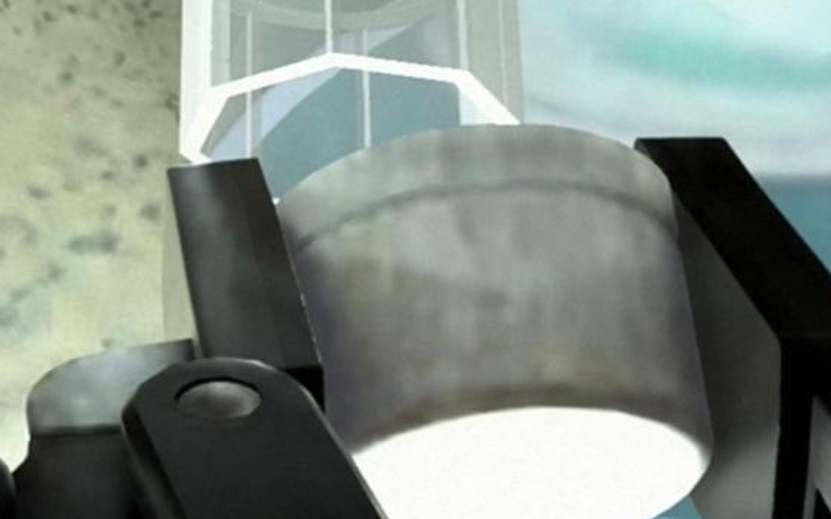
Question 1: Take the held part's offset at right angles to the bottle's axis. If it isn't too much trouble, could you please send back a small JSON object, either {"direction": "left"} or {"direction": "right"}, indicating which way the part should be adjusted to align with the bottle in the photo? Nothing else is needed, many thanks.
{"direction": "left"}

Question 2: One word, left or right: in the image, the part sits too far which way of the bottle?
right

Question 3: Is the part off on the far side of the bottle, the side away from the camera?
Yes

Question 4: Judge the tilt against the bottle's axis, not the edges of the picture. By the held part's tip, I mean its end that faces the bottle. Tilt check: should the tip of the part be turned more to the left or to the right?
right

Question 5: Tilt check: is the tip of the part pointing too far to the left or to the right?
left

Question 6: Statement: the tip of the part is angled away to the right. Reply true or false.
false
